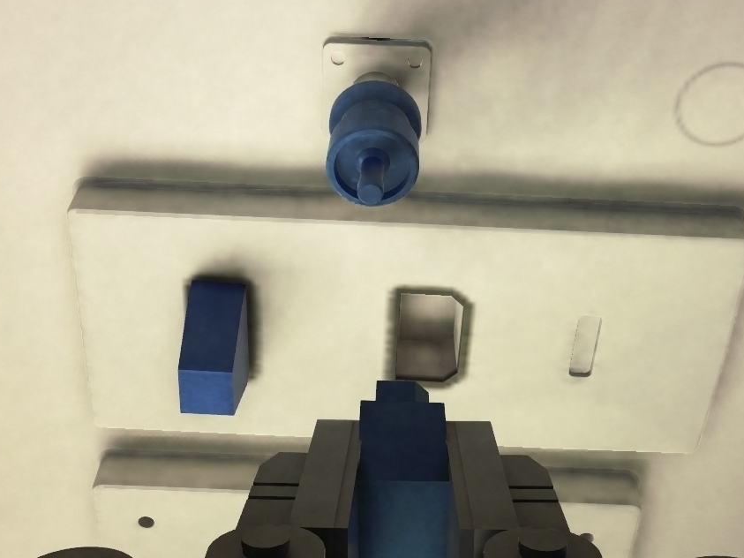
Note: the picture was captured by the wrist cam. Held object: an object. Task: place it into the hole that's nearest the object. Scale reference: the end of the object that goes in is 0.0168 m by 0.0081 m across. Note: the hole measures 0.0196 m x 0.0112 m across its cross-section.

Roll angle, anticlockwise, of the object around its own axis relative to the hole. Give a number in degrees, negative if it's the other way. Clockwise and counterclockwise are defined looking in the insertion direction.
+3

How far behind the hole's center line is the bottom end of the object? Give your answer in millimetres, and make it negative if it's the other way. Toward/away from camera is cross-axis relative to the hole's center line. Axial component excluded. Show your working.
Leading end at (401, 426), hole at (429, 339)
Gap along the axis ≈ 30.3 mm
Pushed straight in, it lands at (401, 305)
Its miss has a component of 34.5 px toward the viewer
Scale that way ≈ 4.44 px/mm
Offset = 34.5 / 4.44 = 7.8 mm
Answer: -7.8

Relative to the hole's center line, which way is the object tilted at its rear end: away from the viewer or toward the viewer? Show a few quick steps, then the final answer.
If it were straight, the object would be seen about 44° from end-on
It's seen about 36° from end-on
Its rear end leans 44 - 36 = 8° toward the viewer, so its leading end points away from the viewer
Answer: Toward
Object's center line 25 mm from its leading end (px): (402, 541)
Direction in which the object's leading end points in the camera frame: [0.00, -0.43, 0.90]
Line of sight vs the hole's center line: 39 degrees
